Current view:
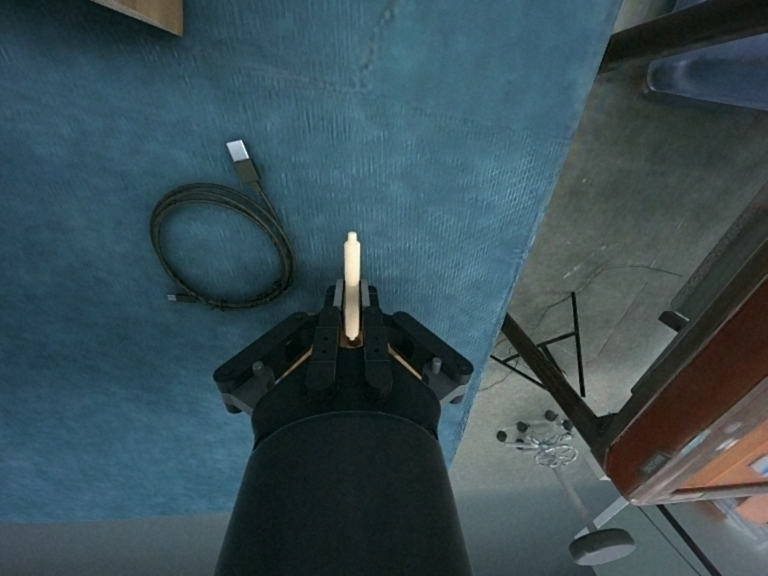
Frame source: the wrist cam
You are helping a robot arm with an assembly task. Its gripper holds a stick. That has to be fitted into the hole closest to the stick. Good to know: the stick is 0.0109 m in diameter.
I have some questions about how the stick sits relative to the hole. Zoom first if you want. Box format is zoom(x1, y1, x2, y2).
zoom(300, 290, 400, 390)
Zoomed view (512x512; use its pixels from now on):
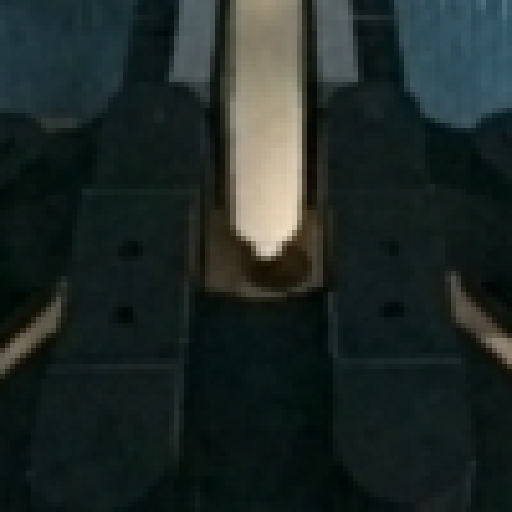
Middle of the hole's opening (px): (276, 265)
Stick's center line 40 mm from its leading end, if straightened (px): (275, 58)
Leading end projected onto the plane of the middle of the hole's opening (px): (266, 256)
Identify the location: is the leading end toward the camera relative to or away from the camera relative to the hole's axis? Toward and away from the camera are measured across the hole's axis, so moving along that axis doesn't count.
Away
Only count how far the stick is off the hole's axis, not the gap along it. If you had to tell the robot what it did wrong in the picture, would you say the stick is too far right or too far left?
I'd say it's too far left.
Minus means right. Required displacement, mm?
-1.8 mm
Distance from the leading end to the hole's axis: 3.0 mm
